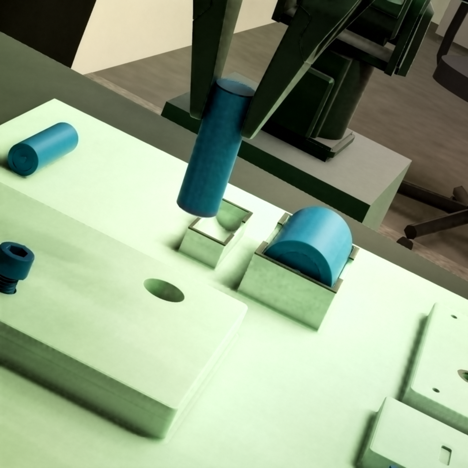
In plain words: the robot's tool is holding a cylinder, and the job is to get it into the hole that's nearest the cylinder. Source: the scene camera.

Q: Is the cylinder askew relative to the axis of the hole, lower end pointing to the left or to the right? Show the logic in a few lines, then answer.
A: Lower end at (196, 208)
30 mm back along its center line: (220, 136)
If it were straight, that would be at (227, 137)
The difference has a component of 6.9 px to the left
At about 2.73 px/mm, that's 6.9 / 2.73 = 2.5 mm
Its rear end leans asin(2.5 / 30) = 5° that way, so its lower end points to the right
Answer: Right
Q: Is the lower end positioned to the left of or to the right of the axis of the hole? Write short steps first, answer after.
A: Lower end at (196, 208), hole at (163, 289)
Gap along the axis ≈ 36.7 mm
Pushed straight in, it lands at (160, 290)
Its miss has a component of 2.4 px to the left
Scale that way ≈ 2.6 px/mm
Offset = 2.4 / 2.6 = 0.9 mm
Answer: Left
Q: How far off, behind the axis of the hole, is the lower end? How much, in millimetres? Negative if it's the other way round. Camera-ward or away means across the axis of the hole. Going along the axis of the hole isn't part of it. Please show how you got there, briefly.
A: Lower end at (196, 208), hole at (163, 289)
Gap along the axis ≈ 36.7 mm
Pushed straight in, it lands at (160, 290)
Its miss has a component of 2.0 px toward the viewer
Scale that way ≈ 1.06 px/mm
Offset = 2.0 / 1.06 = 1.9 mm
Answer: -1.9
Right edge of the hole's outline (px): (184, 298)
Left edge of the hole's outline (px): (143, 281)
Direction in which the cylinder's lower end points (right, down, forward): [-0.30, 0.87, 0.39]
